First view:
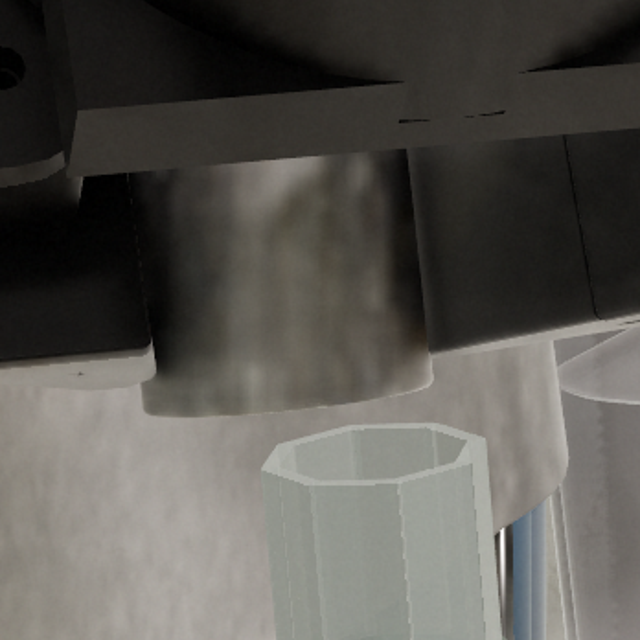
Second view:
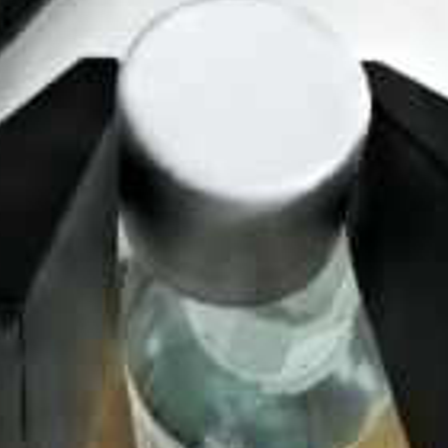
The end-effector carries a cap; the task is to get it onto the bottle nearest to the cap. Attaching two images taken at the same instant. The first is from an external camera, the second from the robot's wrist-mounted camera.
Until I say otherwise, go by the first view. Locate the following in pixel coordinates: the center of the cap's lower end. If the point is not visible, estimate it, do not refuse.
(288, 398)
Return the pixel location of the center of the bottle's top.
(374, 453)
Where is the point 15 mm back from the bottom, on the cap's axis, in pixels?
(269, 209)
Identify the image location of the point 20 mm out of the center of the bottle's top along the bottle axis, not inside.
(352, 207)
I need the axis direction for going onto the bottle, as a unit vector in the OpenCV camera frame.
[0.07, 0.96, 0.28]
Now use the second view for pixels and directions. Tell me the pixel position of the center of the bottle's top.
(284, 255)
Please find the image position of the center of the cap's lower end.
(229, 204)
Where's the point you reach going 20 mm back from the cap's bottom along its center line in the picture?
(242, 91)
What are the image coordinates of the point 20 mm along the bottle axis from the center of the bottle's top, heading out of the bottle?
(306, 190)
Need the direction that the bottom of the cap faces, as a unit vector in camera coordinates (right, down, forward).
[0.04, 0.66, 0.75]
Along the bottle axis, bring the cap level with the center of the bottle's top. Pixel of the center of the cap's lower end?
(227, 216)
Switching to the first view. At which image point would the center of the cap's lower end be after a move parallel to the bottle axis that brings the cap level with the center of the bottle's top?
(293, 449)
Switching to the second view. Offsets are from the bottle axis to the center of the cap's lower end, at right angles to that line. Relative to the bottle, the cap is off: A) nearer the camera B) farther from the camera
B
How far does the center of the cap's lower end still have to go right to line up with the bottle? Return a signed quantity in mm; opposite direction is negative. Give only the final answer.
+7
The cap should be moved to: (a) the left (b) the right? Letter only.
b
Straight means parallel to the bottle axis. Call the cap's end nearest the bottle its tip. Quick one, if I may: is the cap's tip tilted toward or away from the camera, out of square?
Toward
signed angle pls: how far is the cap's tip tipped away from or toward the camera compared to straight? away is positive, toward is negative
-10°
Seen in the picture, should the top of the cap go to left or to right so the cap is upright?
right
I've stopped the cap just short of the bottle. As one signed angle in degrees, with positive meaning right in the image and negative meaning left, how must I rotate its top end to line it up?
2°
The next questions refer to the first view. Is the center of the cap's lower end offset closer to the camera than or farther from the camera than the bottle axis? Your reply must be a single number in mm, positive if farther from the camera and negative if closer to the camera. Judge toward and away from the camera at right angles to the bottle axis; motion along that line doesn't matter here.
+3
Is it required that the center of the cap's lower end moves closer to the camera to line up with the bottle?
Yes
